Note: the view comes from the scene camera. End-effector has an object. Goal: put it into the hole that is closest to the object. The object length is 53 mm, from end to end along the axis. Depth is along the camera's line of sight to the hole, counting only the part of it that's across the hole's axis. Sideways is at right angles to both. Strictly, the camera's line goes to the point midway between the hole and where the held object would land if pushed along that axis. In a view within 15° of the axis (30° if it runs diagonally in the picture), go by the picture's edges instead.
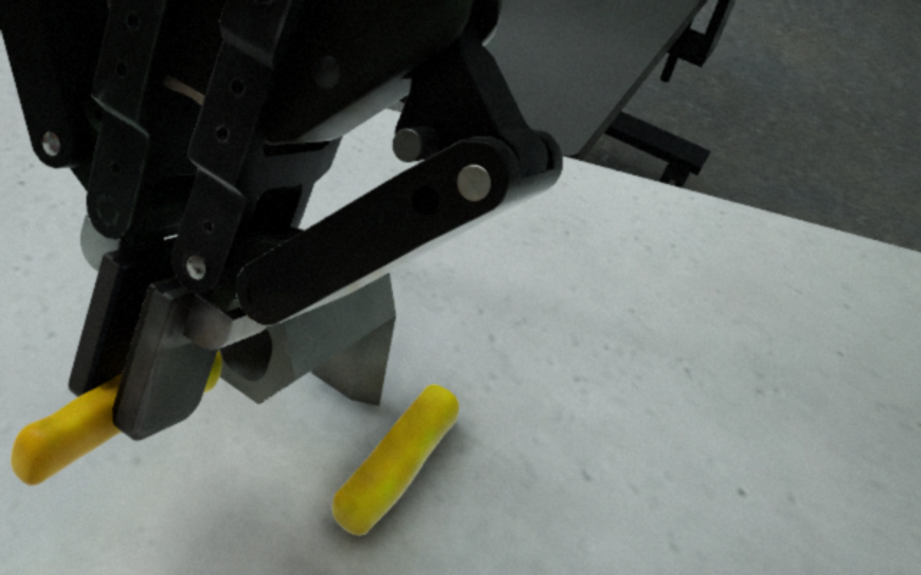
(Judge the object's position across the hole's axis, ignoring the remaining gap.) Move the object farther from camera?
No
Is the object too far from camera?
Yes
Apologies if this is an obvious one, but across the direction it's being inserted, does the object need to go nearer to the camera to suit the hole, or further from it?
nearer
